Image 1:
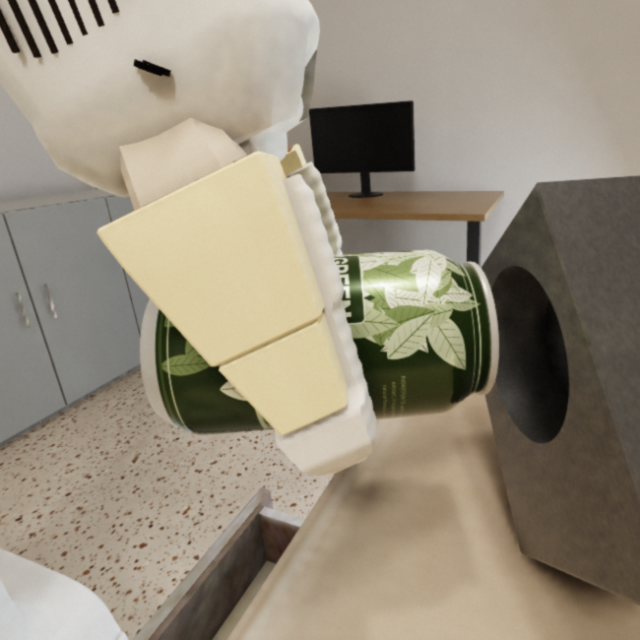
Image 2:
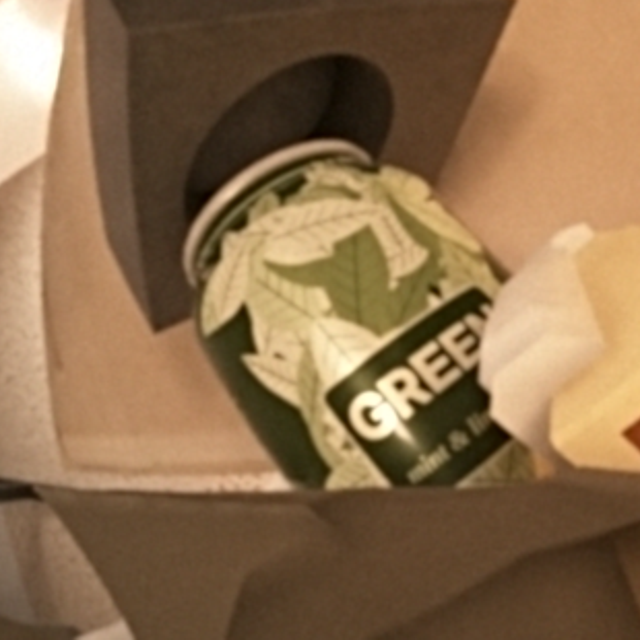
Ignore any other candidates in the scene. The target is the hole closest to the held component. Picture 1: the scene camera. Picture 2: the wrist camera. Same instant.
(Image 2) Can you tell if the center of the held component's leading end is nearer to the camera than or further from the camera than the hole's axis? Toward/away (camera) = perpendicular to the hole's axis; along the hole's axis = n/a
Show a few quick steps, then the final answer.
Image 2: leading end at (282, 224), hole at (298, 164)
Image 1: leading end at (476, 327), hole at (520, 352)
Let g be the gap along the axis, d the offset away from image 2's camera, and s the offset to the right in image 2
s ≈ -13.2 mm
In image 2 it looks 8.4 mm out along the axis: 0.82 g + 0.57 d + 0.03 s = 8.4
In image 1 it looks -12.2 mm across the axis (down is positive): 0.73 d + 0.68 s = -12.2
Solving: g = 13.8 mm, d = -4.4 mm
So: nearer
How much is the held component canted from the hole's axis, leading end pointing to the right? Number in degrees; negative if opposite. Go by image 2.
3
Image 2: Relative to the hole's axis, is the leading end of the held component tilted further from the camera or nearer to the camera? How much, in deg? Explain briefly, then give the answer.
If it were straight, the held component would be seen about 59° from end-on
It's seen about 59° from end-on
Its tail end leans 59 - 59 = 0°
So: 0°
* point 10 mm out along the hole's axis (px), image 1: (496, 355)
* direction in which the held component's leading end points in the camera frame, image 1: [0.99, -0.06, 0.08]
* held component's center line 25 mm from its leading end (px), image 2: (338, 300)
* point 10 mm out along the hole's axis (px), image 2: (318, 188)
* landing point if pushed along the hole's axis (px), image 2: (254, 189)
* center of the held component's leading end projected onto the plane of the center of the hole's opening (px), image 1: (508, 323)
